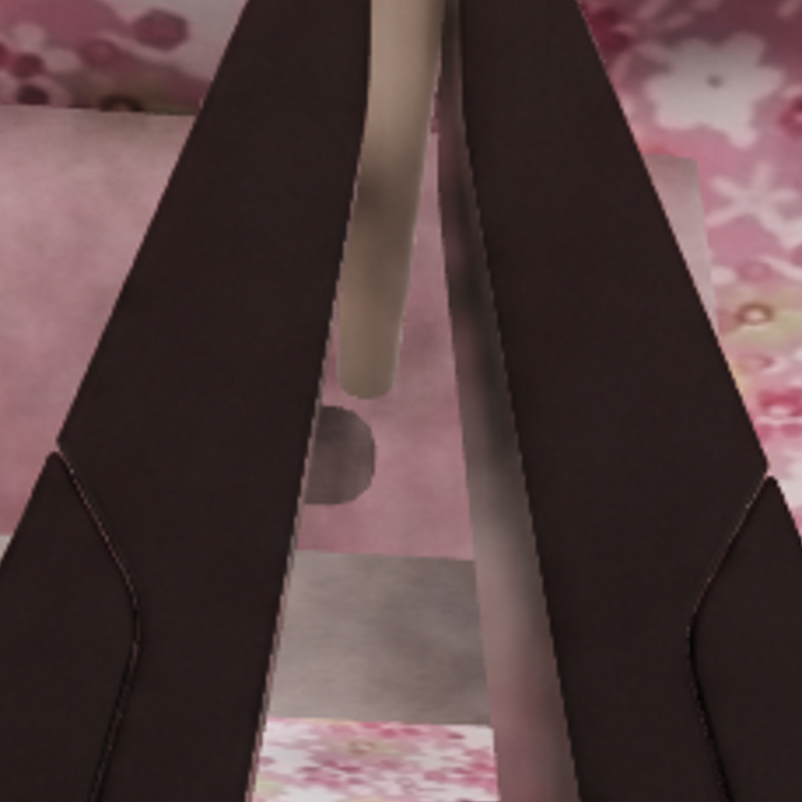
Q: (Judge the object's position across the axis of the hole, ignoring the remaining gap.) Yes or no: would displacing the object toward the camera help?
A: No

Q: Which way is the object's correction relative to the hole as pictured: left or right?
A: Left

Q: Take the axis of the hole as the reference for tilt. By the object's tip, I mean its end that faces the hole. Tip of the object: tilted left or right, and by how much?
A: Right by 3°

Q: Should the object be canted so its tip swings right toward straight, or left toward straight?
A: Left

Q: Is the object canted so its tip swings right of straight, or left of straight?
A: Right
